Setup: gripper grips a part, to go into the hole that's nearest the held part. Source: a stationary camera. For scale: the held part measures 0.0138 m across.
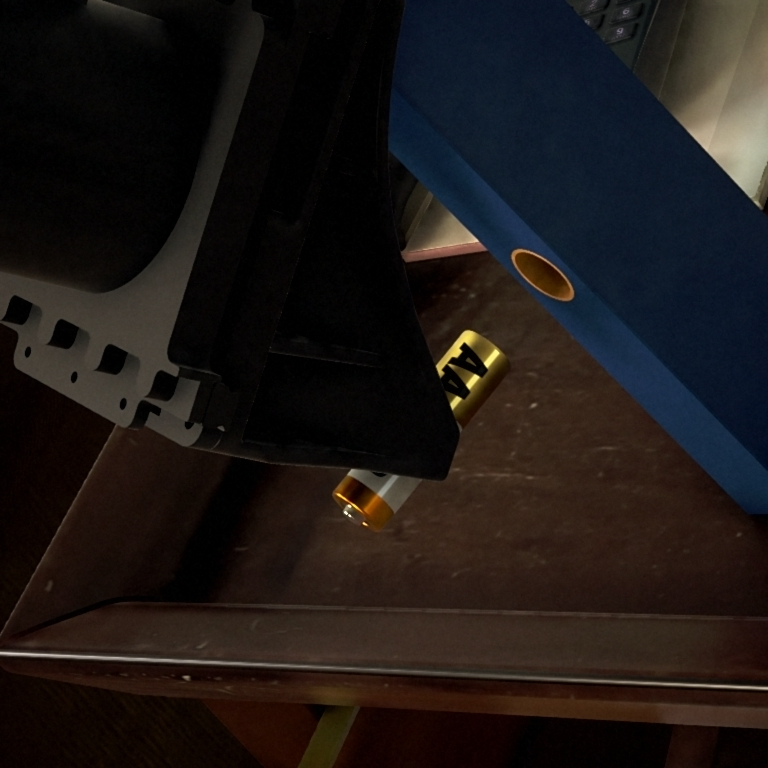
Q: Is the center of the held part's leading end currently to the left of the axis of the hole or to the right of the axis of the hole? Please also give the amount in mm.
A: Right, 0.6 mm
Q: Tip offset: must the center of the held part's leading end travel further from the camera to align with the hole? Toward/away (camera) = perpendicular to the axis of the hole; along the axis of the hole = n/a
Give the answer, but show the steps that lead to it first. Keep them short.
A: Leading end at (488, 348), hole at (542, 275)
Gap along the axis ≈ 23.7 mm
Pushed straight in, it lands at (547, 272)
Its miss has a component of 5.4 px nearer to the camera
Scale that way ≈ 1.66 px/mm
Offset = 5.4 / 1.66 = 3.3 mm
Answer: Yes
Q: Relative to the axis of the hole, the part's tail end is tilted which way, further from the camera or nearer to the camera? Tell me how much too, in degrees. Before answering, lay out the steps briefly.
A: If it were straight, the part would be seen about 69° from end-on
It's seen about 76° from end-on
Its tail end leans 76 - 69 = 7° further from the camera, so its leading end points nearer to the camera
Answer: Further, 7 deg
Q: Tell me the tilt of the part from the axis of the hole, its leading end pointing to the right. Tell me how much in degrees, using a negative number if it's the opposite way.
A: 1
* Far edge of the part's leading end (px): (484, 354)
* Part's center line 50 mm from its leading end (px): (351, 517)
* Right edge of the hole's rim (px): (569, 295)
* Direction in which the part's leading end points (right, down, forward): [0.62, -0.76, 0.20]
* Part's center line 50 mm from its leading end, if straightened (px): (359, 516)
